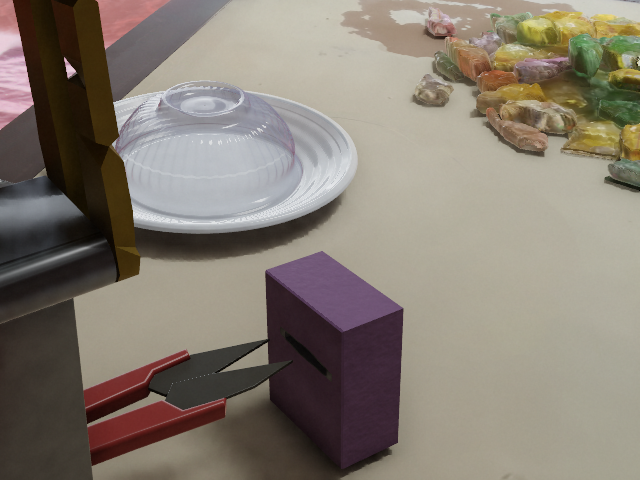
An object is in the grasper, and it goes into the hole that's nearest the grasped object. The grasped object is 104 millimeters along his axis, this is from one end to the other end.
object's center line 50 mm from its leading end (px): (107, 415)
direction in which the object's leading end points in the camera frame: [0.83, -0.27, 0.48]
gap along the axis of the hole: 8.1 mm
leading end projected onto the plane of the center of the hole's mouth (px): (306, 340)
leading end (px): (281, 350)
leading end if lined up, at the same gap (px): (280, 362)
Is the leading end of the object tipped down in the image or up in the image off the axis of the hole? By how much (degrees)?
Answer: 0 degrees
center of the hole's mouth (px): (305, 353)
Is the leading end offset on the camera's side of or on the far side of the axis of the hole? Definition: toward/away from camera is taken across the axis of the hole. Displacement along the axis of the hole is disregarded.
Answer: camera's side
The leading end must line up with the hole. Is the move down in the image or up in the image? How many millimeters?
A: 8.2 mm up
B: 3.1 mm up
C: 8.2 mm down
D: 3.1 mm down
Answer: D
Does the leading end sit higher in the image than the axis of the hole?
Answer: yes
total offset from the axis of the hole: 4.6 mm
